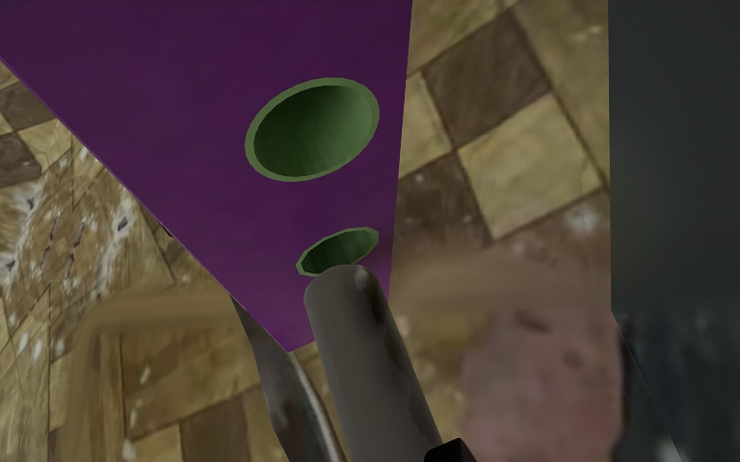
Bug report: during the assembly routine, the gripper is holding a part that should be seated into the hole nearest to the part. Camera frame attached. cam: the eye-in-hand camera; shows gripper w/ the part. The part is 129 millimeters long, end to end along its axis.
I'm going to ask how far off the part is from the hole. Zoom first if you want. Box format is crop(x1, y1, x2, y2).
crop(180, 142, 500, 462)
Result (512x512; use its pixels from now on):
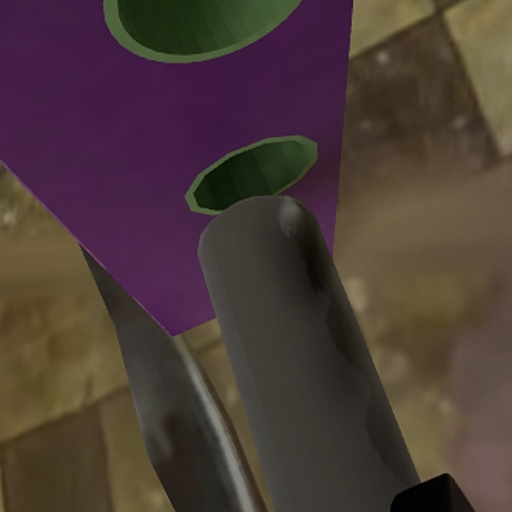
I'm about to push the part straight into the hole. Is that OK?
Not yet. Swing the part's tail end 4° right, pivoting on its leading end. Move the part 2.9 mm right and 2.3 mm towards the camera. Then push it straight in.
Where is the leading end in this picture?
(246, 206)
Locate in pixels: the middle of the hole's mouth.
(253, 177)
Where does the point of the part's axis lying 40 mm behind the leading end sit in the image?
(334, 460)
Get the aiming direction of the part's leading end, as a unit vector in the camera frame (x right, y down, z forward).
[-0.34, -0.83, 0.43]
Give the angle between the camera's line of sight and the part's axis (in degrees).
68°
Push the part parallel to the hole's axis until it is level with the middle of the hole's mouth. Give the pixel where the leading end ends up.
(239, 189)
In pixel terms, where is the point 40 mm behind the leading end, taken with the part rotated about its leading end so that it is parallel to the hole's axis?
(352, 453)
